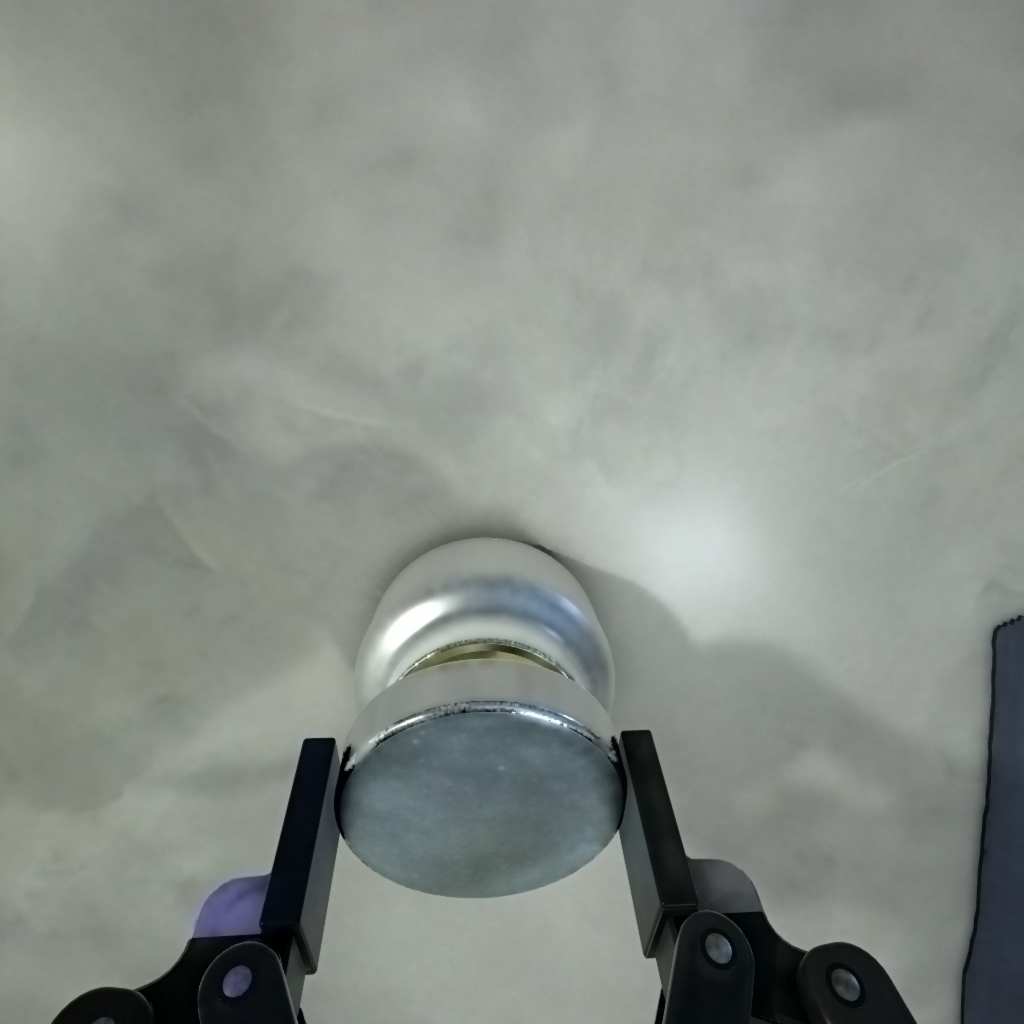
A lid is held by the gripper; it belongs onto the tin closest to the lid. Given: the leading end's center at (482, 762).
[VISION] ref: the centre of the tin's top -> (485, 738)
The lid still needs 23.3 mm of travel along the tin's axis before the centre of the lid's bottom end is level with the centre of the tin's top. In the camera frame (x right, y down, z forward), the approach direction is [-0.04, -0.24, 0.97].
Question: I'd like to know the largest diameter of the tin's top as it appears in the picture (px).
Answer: 217

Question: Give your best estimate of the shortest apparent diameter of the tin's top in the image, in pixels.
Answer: 189

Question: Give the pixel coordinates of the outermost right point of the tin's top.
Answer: (594, 736)

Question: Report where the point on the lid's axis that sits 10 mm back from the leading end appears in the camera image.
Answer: (483, 800)

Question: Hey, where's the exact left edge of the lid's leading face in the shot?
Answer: (343, 767)

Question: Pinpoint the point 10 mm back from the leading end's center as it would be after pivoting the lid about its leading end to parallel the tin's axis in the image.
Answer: (482, 791)

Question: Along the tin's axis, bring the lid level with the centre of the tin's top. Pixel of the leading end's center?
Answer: (482, 707)

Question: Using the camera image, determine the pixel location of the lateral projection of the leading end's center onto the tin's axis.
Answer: (485, 797)

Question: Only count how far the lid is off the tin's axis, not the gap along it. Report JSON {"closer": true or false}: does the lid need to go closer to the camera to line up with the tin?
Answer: {"closer": false}

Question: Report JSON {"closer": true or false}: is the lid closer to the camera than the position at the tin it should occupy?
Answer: {"closer": true}

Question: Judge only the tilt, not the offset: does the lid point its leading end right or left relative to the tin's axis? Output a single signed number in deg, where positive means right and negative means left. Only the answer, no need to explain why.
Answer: -1

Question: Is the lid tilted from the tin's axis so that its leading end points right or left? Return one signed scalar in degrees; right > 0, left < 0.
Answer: -1

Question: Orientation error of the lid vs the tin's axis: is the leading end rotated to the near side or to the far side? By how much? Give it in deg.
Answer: 14 deg to the near side

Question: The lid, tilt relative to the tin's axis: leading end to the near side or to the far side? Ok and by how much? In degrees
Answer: 14 deg to the near side

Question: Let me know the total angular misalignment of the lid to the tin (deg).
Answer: 14
